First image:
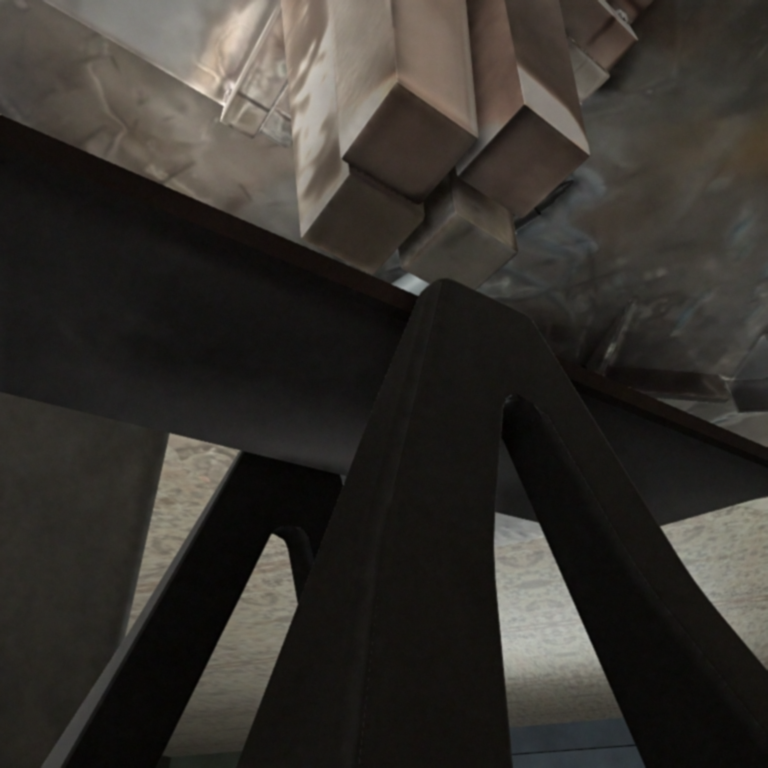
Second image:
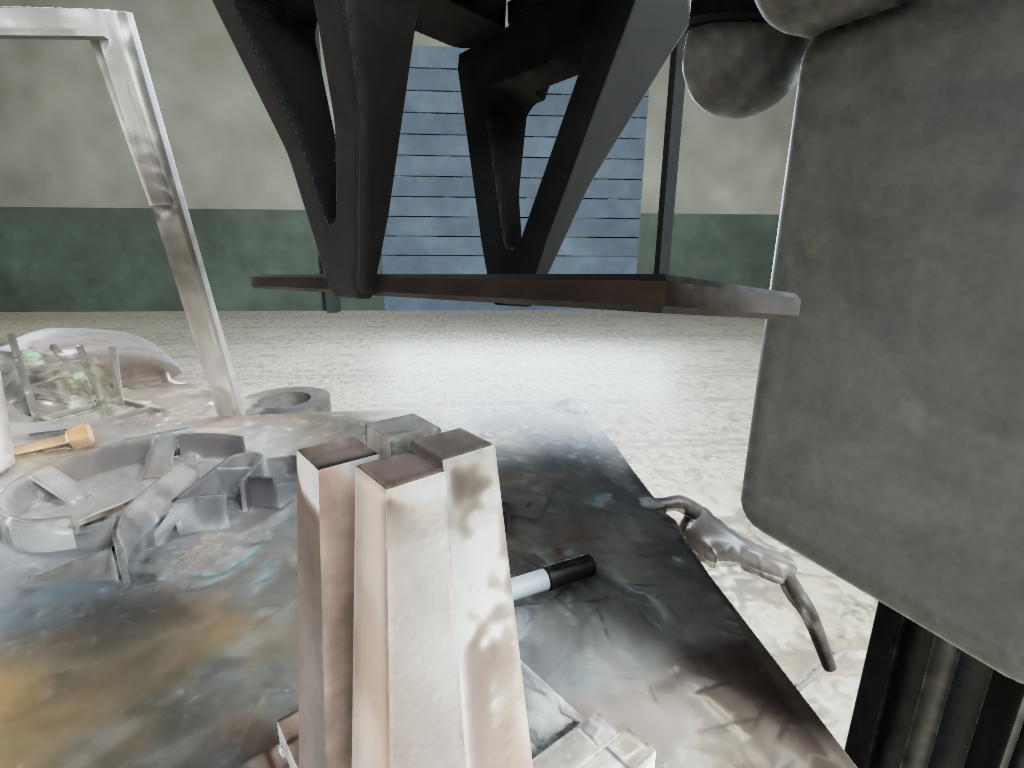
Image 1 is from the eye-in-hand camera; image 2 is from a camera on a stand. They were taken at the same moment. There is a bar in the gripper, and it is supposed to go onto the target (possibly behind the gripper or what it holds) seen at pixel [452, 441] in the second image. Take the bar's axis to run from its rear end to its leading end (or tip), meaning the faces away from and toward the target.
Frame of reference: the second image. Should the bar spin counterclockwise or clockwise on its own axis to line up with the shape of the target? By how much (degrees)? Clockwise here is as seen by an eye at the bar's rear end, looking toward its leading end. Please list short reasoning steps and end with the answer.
Across its leading end, its midline runs from [355, 294] to [506, 302]
Matched to the target, that would run from [354, 294] to [507, 303]
So it's rolled about 1° counterclockwise
Answer: 1° clockwise
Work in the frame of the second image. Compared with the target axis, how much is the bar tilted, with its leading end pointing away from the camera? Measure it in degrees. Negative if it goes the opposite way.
-7
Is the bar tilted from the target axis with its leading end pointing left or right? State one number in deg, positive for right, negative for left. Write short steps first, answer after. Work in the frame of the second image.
Leading end at [439, 299]
10 mm back along its center line: [440, 257]
If it were straight, that would be at [437, 256]
The difference has a component of 2.8 px right
At about 4.21 px/mm, that's 2.8 / 4.21 = 0.7 mm
Its rear end leans asin(0.7 / 10) = 4° that way, so its leading end points left
Answer: -4
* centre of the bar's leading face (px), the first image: [376, 392]
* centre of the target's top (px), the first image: [361, 229]
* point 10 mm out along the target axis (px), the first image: [362, 267]
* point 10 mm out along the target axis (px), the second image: [451, 405]
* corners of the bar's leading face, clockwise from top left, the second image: [251, 287], [374, 294], [812, 321], [660, 313]
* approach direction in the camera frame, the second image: [-0.01, 0.96, 0.27]
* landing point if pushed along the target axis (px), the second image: [443, 443]
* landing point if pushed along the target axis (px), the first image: [372, 222]
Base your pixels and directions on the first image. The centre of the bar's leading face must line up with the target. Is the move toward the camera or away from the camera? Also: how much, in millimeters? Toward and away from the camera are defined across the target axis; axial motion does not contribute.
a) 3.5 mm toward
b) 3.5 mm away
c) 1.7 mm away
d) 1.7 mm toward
c
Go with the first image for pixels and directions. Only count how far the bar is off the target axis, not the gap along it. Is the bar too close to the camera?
Yes.
